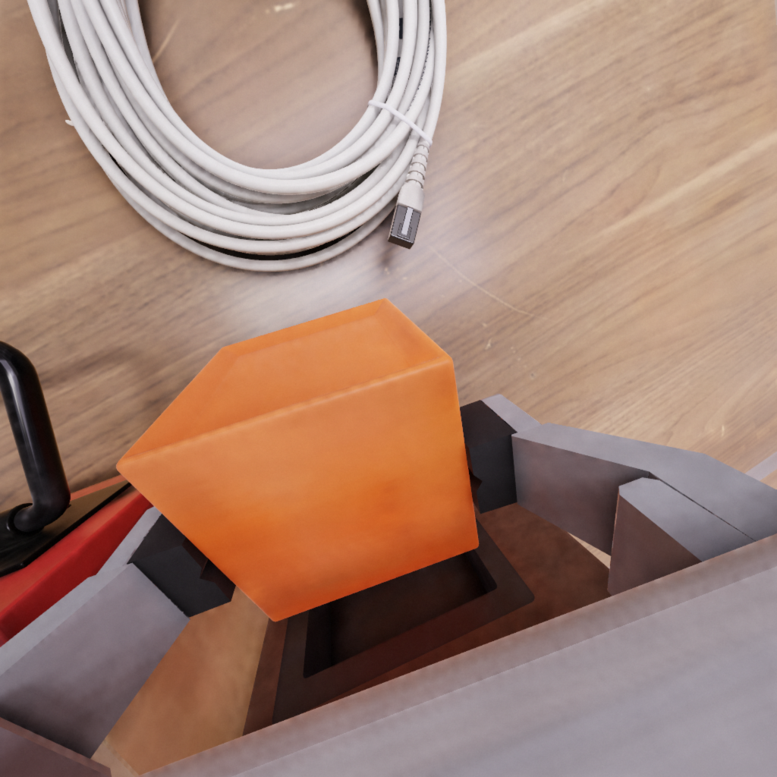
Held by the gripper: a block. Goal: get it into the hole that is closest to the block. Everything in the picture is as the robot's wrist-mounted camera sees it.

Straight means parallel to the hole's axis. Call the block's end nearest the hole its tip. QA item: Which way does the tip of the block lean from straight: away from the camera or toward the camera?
The tip leans 15° away from the camera.
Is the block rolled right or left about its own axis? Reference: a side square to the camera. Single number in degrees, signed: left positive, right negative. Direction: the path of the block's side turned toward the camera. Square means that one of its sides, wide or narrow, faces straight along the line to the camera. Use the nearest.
11
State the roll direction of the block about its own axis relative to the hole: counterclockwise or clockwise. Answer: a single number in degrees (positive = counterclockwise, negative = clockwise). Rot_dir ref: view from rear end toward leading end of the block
-3
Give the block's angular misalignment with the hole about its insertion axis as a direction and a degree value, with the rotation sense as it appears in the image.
clockwise 3 deg
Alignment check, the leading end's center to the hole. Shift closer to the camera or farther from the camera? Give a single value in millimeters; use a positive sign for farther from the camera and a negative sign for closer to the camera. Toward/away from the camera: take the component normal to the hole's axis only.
1
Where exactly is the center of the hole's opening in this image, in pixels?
(386,553)
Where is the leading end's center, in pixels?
(365,500)
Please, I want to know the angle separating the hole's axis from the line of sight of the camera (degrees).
48
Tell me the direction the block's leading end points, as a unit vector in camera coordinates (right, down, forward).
[0.24, 0.83, 0.50]
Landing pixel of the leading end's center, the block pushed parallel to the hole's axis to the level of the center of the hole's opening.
(387,554)
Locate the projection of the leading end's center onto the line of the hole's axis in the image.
(364,498)
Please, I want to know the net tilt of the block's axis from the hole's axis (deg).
15
